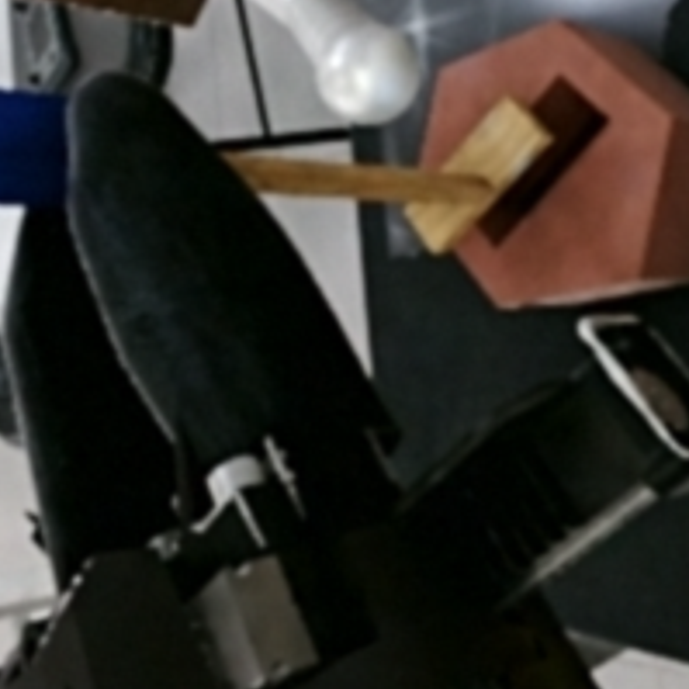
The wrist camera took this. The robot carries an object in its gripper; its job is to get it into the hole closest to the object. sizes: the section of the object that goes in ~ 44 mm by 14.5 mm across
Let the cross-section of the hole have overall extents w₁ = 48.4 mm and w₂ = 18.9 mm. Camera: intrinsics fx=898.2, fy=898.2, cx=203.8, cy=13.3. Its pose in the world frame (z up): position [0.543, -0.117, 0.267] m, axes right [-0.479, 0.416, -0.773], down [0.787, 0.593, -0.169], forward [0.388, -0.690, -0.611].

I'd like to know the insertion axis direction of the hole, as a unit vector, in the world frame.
[0.00, 0.00, -1.00]
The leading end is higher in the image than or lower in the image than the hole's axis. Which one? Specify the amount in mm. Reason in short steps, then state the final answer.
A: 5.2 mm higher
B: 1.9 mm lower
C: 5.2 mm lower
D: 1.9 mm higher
Leading end at [480, 176], hole at [527, 162]
Gap along the axis ≈ 19.1 mm
Pushed straight in, it lands at [521, 181]
Its miss has a component of 19.3 px toward the bottom of the picture
Scale that way ≈ 3.69 px/mm
Offset = 19.3 / 3.69 = 5.2 mm
Answer: C
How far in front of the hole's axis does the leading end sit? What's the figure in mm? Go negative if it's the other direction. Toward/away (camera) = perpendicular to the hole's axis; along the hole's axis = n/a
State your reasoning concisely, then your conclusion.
Leading end at [480, 176], hole at [527, 162]
Gap along the axis ≈ 19.1 mm
Pushed straight in, it lands at [521, 181]
Its miss has a component of 5.1 px away from the viewer
Scale that way ≈ 3.32 px/mm
Offset = 5.1 / 3.32 = 1.5 mm
Answer: -1.5
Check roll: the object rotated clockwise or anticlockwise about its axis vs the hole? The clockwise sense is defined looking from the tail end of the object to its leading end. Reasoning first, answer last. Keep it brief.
Across its leading end, its midline runs from [429, 232] to [535, 117]
Matched to the hole, that would run from [432, 235] to [532, 114]
So it's rolled about 3° clockwise
Answer: Clockwise
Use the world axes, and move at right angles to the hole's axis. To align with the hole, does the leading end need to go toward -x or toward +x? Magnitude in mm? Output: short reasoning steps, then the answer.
Move toward the bottom of the picture ≈ -5.2 mm, along [0.78, 0.63, 0.00]
Move away from the viewer ≈ -1.5 mm, along [0.63, -0.78, 0.00]
x: -5.2 × 0.78 + -1.5 × 0.63 = -5.0 mm
Answer: -x, 5.0 mm
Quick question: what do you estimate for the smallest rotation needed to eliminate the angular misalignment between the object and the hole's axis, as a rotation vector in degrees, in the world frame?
[0, 0, 0]
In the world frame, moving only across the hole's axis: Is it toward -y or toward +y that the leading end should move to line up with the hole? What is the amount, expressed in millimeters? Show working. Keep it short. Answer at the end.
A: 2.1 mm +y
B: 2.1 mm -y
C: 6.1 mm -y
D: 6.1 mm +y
Move toward the bottom of the picture ≈ -5.2 mm, along [0.78, 0.63, 0.00]
Move away from the viewer ≈ -1.5 mm, along [0.63, -0.78, 0.00]
y: -5.2 × 0.63 + -1.5 × -0.78 = -2.1 mm
Answer: B
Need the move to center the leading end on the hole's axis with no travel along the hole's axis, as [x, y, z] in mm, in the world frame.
[-5.0, -2.1, 0.0]
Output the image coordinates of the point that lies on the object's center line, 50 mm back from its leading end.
[351, 165]
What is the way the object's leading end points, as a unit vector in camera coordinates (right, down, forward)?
[0.77, 0.16, 0.61]
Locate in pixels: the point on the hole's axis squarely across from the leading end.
[486, 157]
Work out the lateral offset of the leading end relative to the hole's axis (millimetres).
5.4 mm
